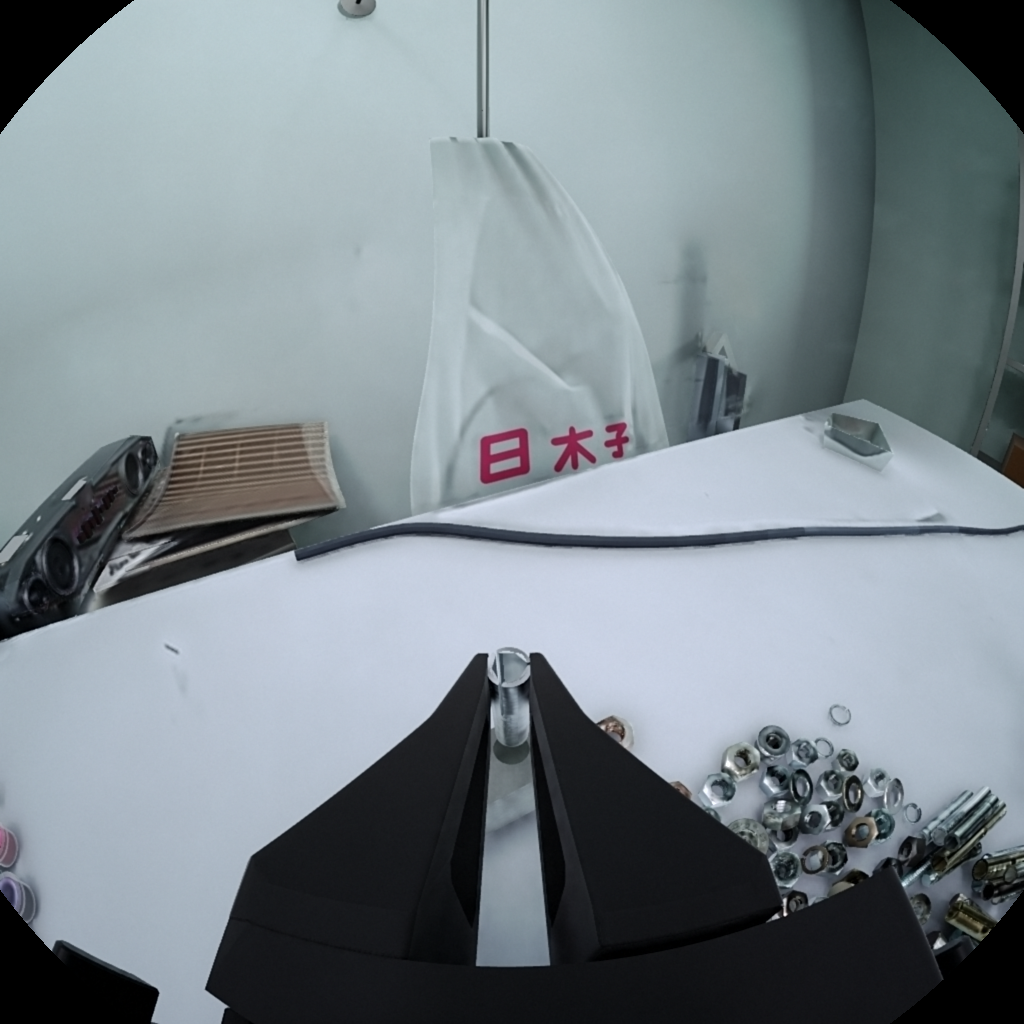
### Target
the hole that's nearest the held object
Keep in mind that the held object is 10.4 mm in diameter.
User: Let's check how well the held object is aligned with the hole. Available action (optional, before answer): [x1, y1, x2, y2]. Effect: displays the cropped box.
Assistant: [460, 640, 620, 800]
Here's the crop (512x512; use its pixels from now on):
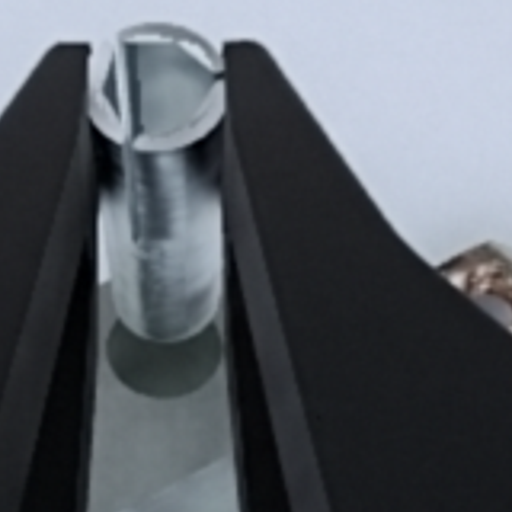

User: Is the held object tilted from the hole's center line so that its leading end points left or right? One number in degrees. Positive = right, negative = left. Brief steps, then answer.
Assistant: Leading end at [166, 293]
30 mm back along its center line: [160, 177]
If it were straight, that would be at [164, 128]
The difference has a component of 4.8 px left
At about 12.25 px/mm, that's 4.8 / 12.25 = 0.4 mm
Its back end leans asin(0.4 / 30) = 1° that way, so its leading end points right
Answer: +1

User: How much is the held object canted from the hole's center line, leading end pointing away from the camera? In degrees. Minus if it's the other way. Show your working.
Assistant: Leading end at [166, 293]
30 mm back along its center line: [160, 177]
If it were straight, that would be at [164, 128]
The difference has a component of 46.9 px closer to the camera
At about 9.96 px/mm, that's 46.9 / 9.96 = 4.7 mm
Its back end leans asin(4.7 / 30) = 9° that way, so its leading end points farther from the camera
Answer: +9

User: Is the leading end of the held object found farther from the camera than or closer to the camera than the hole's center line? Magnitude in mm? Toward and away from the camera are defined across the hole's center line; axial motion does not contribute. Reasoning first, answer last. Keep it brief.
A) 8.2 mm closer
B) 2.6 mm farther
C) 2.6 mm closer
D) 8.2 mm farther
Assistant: Leading end at [166, 293], hole at [164, 347]
Gap along the axis ≈ 7.5 mm
Pushed straight in, it lands at [166, 325]
Its miss has a component of 21.9 px farther from the camera
Scale that way ≈ 8.38 px/mm
Offset = 21.9 / 8.38 = 2.6 mm
Answer: B

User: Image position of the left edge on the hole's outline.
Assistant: [105, 348]

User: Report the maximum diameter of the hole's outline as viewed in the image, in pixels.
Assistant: 117

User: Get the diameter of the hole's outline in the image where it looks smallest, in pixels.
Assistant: 100

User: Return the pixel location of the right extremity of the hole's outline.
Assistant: [222, 346]

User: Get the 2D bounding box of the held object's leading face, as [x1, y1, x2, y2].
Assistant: [113, 246, 218, 341]

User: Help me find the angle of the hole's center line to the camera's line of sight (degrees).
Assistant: 25

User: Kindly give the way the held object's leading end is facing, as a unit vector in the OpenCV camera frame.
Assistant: [0.02, 0.74, 0.68]

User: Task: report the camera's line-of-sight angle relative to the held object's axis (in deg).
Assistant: 19

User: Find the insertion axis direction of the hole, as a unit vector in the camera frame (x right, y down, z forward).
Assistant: [0.00, 0.83, 0.55]

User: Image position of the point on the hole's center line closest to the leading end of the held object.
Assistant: [163, 316]

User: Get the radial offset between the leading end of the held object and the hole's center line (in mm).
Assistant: 2.6
